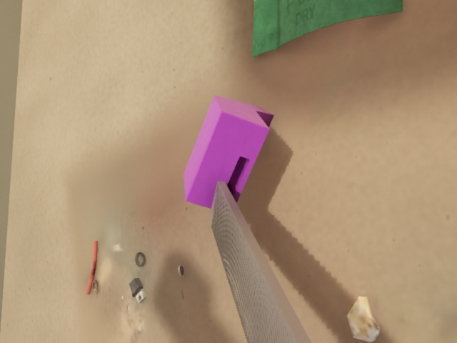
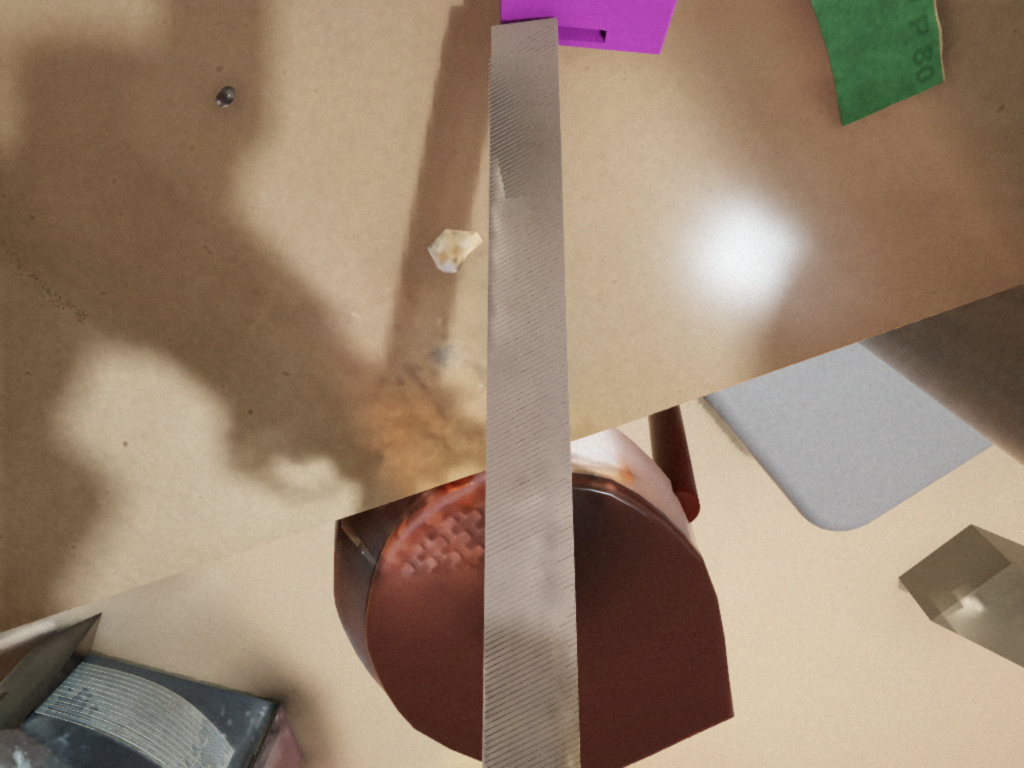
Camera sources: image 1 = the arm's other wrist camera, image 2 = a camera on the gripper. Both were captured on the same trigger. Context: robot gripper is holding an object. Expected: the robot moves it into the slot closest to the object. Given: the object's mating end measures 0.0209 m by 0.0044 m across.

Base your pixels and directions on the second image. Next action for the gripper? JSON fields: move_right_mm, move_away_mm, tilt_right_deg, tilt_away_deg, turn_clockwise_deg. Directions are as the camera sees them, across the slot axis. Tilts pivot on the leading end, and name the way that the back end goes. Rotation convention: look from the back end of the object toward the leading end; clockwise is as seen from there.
{"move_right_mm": 13.9, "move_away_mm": 5.7, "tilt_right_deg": -5, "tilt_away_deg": -1, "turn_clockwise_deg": 7}
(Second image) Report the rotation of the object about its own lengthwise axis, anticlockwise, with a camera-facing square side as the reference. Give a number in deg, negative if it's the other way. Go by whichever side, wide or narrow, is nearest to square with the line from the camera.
+6
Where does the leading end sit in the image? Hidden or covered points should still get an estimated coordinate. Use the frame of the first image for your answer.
(216, 198)
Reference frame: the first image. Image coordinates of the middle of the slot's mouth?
(236, 176)
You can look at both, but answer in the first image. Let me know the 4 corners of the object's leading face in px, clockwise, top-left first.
(217, 180), (225, 181), (216, 216), (208, 215)
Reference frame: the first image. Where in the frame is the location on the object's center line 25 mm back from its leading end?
(225, 218)
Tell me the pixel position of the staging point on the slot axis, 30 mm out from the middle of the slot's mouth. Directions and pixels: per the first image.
(246, 202)
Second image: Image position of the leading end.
(524, 24)
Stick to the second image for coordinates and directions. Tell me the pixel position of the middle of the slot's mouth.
(569, 33)
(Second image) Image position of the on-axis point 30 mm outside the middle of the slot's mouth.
(561, 120)
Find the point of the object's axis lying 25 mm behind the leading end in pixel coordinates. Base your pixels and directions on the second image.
(524, 98)
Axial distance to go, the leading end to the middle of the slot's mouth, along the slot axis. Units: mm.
2.8 mm
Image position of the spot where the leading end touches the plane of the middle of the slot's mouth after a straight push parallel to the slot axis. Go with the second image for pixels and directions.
(525, 16)
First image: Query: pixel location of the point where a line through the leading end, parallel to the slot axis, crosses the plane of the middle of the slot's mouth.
(216, 196)
